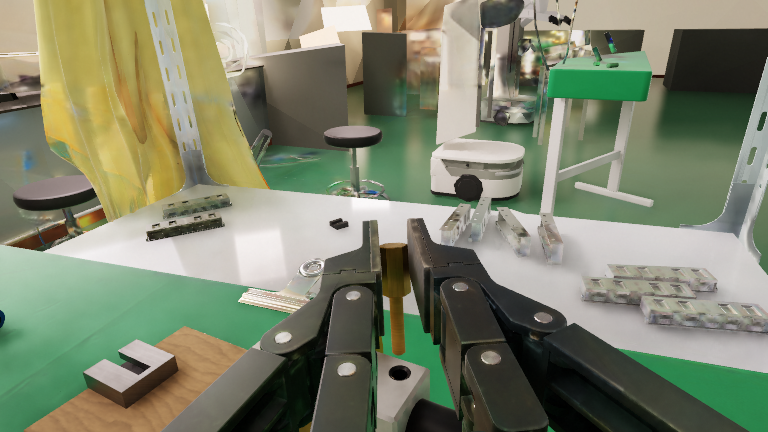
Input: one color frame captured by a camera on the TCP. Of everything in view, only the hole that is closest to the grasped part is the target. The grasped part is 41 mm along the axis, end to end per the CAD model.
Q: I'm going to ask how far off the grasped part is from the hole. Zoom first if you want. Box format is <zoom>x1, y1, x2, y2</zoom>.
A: <zoom>360, 270, 510, 420</zoom>
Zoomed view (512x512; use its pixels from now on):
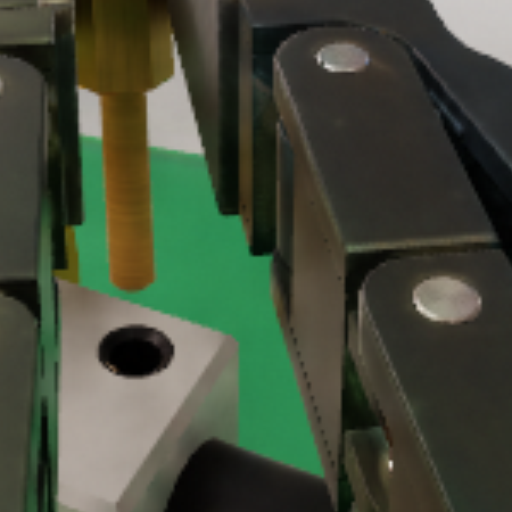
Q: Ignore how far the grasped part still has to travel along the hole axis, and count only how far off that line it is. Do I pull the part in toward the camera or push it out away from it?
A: Pull it in toward the camera, 9.2 mm.
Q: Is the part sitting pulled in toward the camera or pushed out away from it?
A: Pushed out away from the camera, 9.2 mm.
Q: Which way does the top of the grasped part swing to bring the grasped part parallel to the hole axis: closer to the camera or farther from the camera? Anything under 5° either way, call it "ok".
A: Closer
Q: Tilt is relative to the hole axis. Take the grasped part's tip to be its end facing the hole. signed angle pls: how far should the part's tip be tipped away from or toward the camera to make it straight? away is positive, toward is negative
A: +15°
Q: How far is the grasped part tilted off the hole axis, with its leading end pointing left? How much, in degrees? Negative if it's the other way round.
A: -2
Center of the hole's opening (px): [135, 351]
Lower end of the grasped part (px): [132, 285]
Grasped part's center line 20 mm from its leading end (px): [123, 107]
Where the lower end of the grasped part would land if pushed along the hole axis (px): [133, 293]
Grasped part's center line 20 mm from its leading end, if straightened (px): [129, 128]
